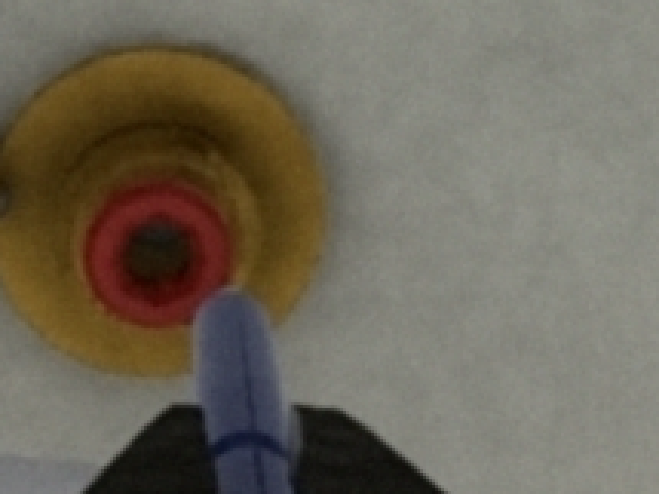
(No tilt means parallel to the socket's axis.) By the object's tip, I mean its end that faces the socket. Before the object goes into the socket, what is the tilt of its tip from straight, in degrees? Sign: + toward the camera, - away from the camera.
-5°
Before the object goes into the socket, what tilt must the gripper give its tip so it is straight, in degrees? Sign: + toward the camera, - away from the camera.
+5°
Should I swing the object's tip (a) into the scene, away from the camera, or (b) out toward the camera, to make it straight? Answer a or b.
b
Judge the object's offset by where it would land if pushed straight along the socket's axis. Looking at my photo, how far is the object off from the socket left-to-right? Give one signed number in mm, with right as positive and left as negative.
+7 mm
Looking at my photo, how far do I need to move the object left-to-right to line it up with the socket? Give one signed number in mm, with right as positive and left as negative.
-7 mm
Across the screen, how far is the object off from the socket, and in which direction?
7 mm to the right
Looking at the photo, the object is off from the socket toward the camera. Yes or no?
Yes
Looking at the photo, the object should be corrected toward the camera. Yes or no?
No
